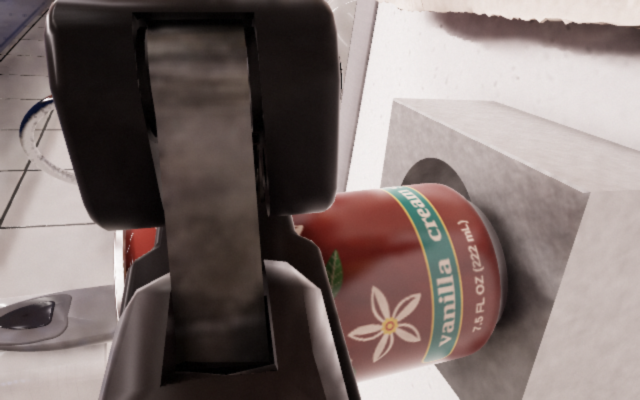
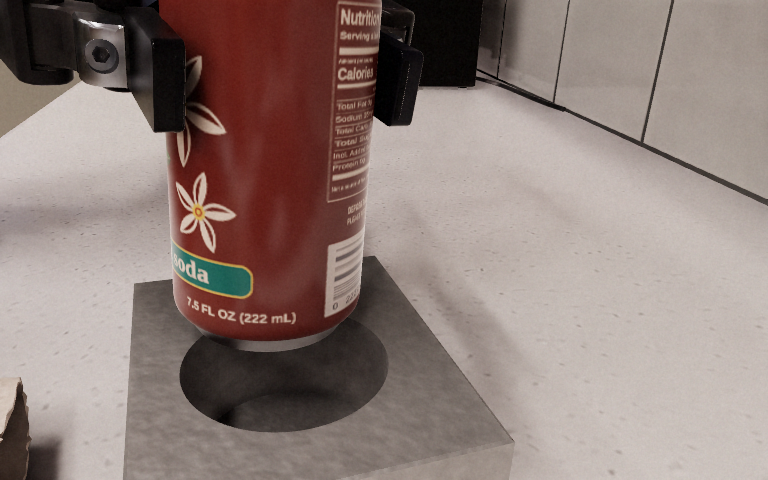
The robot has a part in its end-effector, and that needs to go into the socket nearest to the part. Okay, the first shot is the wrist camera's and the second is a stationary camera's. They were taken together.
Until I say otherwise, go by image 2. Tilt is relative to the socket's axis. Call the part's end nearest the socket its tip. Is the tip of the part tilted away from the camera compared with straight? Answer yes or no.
no

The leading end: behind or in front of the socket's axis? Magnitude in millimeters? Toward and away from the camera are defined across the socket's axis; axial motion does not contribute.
behind, 23.5 mm

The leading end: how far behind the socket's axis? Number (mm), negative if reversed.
23.5

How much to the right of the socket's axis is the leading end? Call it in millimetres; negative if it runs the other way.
-4.8

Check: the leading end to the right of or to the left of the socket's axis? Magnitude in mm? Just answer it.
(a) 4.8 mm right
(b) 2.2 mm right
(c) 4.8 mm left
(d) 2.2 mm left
c

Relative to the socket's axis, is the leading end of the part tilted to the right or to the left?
left

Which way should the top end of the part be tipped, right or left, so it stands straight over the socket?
It should be tipped left.
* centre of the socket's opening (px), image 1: [430, 234]
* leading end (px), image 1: [461, 264]
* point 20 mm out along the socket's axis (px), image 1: [382, 238]
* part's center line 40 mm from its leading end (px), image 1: [353, 283]
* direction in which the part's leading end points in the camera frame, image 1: [0.94, -0.10, 0.31]
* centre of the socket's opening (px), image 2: [286, 360]
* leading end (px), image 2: [268, 313]
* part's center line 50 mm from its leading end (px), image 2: [271, 162]
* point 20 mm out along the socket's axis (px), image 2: [284, 300]
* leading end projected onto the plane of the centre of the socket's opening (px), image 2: [269, 318]
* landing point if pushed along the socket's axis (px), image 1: [466, 263]
